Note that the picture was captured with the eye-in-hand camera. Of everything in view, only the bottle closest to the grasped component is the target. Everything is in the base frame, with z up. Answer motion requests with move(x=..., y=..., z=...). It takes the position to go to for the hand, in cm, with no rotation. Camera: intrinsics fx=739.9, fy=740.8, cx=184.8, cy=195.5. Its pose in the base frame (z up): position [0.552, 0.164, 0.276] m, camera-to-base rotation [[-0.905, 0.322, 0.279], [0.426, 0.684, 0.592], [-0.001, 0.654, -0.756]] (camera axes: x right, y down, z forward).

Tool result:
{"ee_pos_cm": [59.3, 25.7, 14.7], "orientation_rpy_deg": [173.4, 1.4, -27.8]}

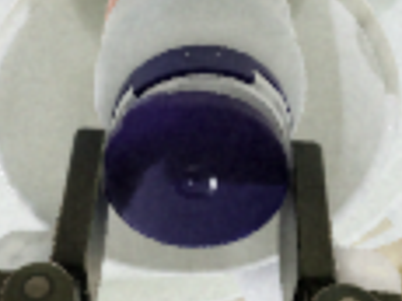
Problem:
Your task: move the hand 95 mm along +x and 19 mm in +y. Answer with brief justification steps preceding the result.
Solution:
Now at [59.3, 25.7, 14.7]
Move by [9.5, 1.9, 0.0]
x: 59.3 + 9.5 = 68.8
y: 25.7 + 1.9 = 27.6
z: 14.7 + 0.0 = 14.7
=> move(x=68.8, y=27.6, z=14.7)

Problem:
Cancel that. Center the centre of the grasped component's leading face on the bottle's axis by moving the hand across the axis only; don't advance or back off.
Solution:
move(x=59.1, y=25.6, z=14.7)
